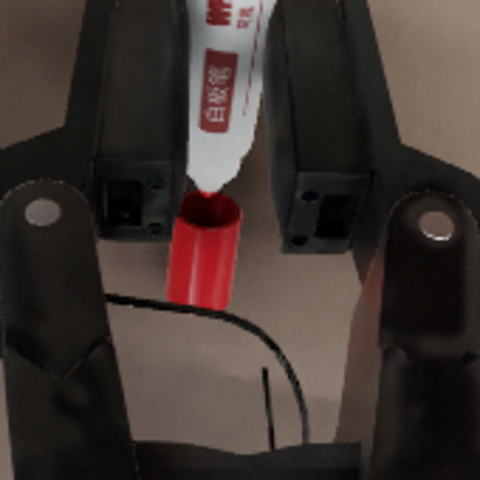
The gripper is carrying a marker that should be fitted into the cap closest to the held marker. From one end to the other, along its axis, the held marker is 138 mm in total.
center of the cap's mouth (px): (207, 209)
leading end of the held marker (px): (207, 194)
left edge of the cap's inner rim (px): (178, 206)
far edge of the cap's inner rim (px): (209, 193)
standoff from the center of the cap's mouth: 5.0 mm
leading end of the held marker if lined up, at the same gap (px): (209, 193)
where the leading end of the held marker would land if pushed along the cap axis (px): (205, 211)

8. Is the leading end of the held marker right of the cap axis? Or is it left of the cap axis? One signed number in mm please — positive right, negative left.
-0.4

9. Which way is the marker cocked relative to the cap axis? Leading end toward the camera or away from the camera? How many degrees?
away, 21 degrees
